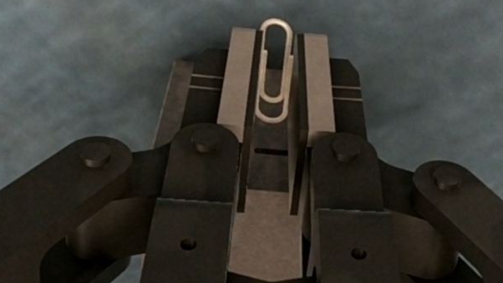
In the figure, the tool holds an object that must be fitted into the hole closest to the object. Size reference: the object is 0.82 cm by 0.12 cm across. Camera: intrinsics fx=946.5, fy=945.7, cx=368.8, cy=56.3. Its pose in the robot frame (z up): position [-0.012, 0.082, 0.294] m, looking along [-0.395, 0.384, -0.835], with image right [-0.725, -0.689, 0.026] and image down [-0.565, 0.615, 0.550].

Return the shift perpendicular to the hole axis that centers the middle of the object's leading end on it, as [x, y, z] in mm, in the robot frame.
[-1.4, -1.0, 4.4]

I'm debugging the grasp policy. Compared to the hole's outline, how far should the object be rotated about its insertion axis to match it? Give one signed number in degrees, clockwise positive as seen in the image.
-10°

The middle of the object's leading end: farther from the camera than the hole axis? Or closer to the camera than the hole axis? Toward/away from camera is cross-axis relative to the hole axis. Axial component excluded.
Farther

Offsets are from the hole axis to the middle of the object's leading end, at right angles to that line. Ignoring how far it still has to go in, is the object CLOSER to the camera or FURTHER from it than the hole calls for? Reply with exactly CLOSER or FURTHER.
FURTHER

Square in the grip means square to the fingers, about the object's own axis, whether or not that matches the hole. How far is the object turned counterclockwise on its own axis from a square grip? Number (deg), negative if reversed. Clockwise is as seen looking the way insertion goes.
-12

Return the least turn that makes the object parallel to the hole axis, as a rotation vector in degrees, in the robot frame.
[1, 1, 0]

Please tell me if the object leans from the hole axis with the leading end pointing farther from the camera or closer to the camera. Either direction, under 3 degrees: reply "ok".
ok

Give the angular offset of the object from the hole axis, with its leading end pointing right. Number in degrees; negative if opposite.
0
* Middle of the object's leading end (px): [269, 121]
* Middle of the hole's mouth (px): [273, 152]
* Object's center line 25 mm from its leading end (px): [278, 33]
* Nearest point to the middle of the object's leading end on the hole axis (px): [275, 134]
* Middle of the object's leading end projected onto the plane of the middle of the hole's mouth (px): [267, 139]
